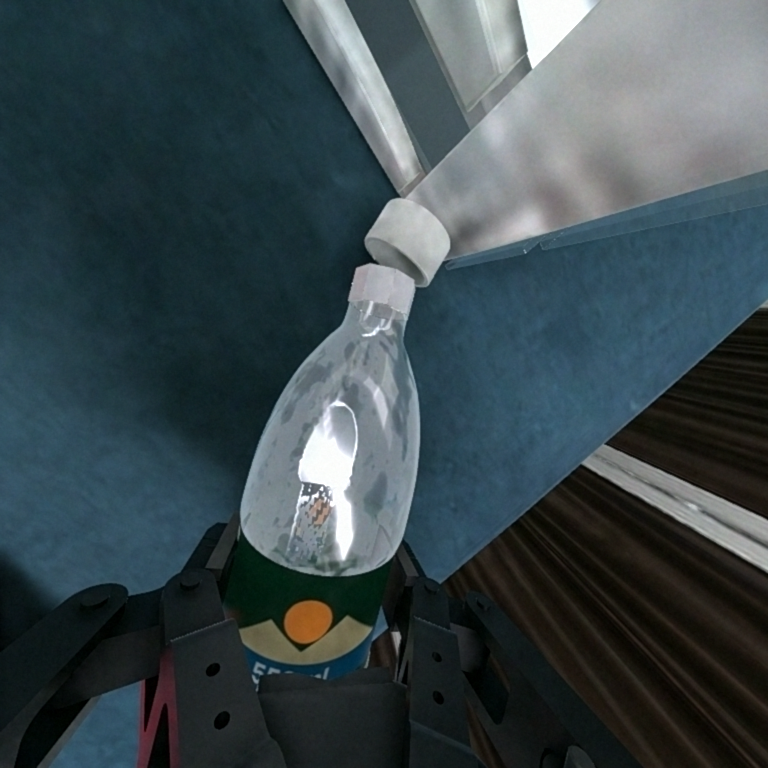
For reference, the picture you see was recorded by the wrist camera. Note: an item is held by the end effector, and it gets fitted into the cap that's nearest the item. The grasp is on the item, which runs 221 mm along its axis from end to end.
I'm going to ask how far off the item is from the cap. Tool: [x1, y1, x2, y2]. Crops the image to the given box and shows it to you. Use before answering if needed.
[140, 100, 510, 470]
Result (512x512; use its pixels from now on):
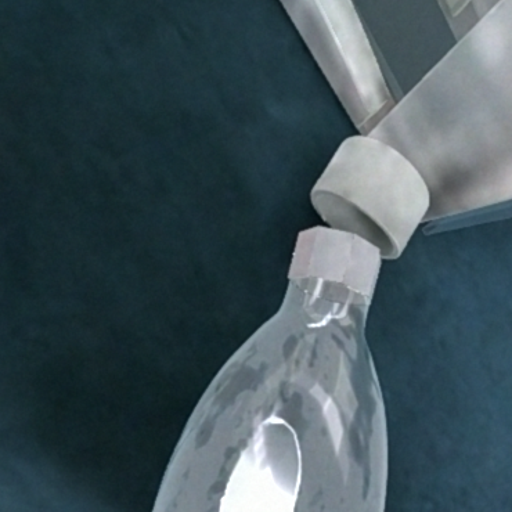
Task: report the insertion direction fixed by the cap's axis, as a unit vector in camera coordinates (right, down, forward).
[0.54, -0.84, -0.07]
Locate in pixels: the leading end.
(341, 247)
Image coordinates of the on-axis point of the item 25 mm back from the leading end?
(320, 327)
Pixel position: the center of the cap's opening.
(354, 227)
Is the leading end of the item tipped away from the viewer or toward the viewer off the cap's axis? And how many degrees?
6° away
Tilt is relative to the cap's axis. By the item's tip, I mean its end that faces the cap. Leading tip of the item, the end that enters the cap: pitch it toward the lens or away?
Toward the lens
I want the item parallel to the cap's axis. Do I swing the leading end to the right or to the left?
Right
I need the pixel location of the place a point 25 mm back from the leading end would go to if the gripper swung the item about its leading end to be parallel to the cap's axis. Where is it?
(298, 317)
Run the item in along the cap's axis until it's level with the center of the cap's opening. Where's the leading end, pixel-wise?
(354, 227)
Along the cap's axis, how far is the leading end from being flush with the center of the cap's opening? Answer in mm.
7.2 mm
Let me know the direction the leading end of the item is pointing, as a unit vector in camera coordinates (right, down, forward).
[0.25, -0.97, -0.02]
